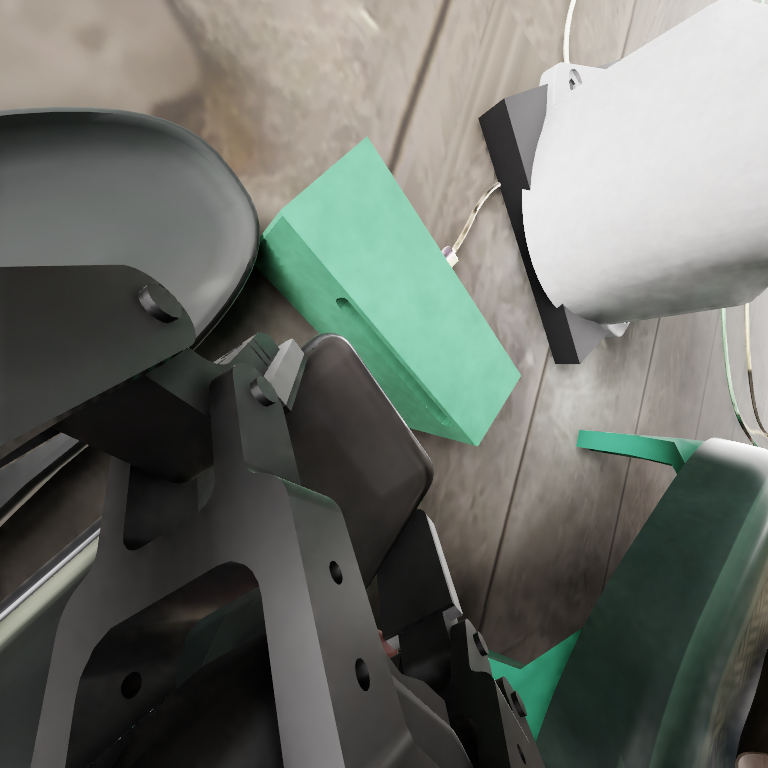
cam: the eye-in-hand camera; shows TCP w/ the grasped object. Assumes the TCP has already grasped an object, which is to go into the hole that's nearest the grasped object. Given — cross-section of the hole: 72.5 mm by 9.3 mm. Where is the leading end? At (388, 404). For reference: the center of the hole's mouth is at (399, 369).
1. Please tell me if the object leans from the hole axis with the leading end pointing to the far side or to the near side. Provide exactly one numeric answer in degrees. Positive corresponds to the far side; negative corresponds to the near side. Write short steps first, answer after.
If it were straight, the object would be seen about 73° from end-on
It's seen about 61° from end-on
Its rear end leans 73 - 61 = 12° to the near side, so its leading end points to the far side
Answer: 12
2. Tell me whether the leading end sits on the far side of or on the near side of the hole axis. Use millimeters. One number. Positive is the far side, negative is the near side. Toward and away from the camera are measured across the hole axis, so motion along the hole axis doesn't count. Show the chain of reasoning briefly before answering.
Leading end at (388, 404), hole at (399, 369)
Gap along the axis ≈ 15.5 mm
Pushed straight in, it lands at (412, 372)
Its miss has a component of 5.0 px to the near side
Scale that way ≈ 1.02 px/mm
Offset = 5.0 / 1.02 = 4.9 mm
Answer: -4.9
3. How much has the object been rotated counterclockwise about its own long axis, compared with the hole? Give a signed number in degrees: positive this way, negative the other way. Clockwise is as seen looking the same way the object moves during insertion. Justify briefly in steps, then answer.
Across its leading end, its midline runs from (338, 332) to (430, 463)
Matched to the hole, that would run from (338, 332) to (430, 463)
So it's rolled about 0°
Answer: 0
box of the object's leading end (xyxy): [336, 332, 434, 463]
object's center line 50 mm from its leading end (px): (291, 521)
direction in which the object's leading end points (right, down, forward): [0.56, -0.64, 0.52]
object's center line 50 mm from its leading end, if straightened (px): (297, 525)
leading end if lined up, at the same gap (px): (376, 399)
